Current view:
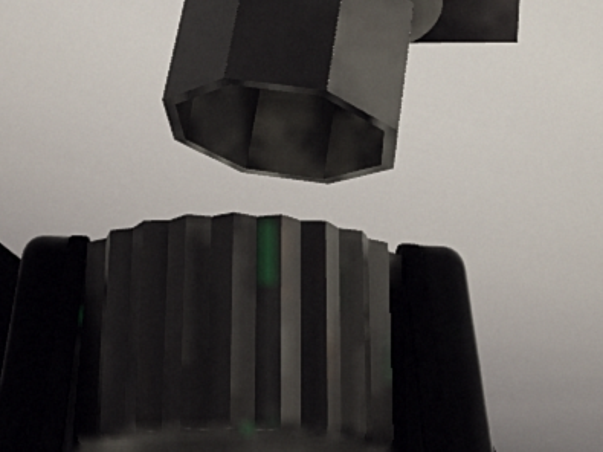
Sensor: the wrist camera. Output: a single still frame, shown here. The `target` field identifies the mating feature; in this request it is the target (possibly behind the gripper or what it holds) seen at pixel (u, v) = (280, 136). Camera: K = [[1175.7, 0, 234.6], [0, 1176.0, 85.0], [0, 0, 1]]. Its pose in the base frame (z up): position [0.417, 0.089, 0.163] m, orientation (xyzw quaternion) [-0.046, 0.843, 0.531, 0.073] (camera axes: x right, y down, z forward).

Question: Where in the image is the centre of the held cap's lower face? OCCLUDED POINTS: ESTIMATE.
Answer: [240, 269]
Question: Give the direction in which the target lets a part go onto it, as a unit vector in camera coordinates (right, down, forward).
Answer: [0.17, -0.89, 0.43]
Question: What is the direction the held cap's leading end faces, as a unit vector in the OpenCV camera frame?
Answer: [0.02, -0.89, 0.45]
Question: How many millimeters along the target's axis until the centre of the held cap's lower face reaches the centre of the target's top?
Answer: 17.2 mm
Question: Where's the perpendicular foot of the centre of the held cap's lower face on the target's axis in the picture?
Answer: [254, 284]
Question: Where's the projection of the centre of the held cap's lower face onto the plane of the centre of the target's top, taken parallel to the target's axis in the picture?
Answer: [267, 116]
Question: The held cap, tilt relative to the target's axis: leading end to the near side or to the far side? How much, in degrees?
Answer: Far side, 1.3°
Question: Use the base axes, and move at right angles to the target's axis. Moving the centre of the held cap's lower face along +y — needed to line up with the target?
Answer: Yes
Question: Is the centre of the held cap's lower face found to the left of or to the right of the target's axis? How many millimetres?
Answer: Left, 1.8 mm
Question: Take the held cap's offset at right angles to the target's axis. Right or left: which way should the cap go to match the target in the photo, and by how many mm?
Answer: Right, 1.8 mm
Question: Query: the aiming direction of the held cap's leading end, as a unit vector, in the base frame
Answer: [0.16, 0.02, -0.99]
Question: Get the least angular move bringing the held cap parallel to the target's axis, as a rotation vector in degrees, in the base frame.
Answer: [-1, 9, 0]
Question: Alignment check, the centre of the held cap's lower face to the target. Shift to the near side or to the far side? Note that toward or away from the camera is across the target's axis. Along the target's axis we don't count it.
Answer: Far side
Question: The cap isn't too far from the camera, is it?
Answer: No, it isn't.
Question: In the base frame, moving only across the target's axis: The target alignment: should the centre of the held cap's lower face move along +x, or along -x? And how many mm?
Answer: -x, 1.6 mm
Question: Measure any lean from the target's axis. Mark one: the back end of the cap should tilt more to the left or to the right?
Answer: left
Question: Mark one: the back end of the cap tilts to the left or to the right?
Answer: right
